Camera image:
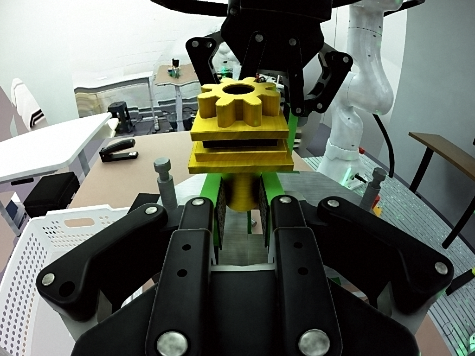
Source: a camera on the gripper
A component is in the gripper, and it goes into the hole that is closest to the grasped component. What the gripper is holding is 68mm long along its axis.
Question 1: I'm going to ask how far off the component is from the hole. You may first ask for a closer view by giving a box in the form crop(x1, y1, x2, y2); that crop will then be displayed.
crop(120, 30, 350, 260)
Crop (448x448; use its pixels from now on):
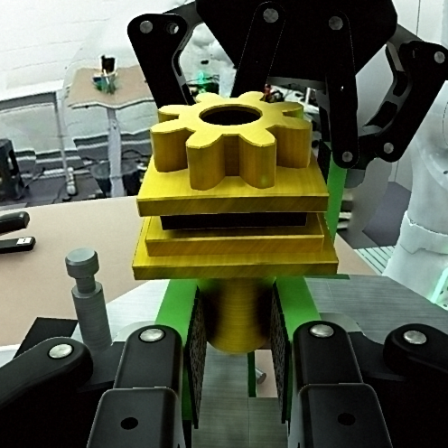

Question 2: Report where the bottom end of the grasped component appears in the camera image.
x=237, y=326

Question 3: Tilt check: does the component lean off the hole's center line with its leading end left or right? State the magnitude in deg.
Right, 1.9°

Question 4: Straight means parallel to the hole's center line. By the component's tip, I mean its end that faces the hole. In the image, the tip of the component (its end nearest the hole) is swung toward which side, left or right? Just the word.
right

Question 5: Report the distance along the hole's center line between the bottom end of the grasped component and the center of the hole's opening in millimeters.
13.3 mm

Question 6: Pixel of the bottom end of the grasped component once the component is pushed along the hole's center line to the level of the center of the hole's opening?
x=235, y=356

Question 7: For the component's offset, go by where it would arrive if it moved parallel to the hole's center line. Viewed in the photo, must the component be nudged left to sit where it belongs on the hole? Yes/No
No

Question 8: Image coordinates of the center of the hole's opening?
x=300, y=356

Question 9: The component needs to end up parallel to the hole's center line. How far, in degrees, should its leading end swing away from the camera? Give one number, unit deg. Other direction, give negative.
-12.1

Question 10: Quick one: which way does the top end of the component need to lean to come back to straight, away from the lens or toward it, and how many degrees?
Away from the lens, 12.1°

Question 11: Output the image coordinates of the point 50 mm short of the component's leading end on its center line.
x=233, y=187

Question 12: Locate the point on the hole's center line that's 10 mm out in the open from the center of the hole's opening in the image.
x=305, y=334

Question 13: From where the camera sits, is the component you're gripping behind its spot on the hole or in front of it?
In front

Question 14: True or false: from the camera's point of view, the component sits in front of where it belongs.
True

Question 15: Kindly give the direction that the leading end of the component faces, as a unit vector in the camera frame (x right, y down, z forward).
[0.04, 0.70, 0.71]
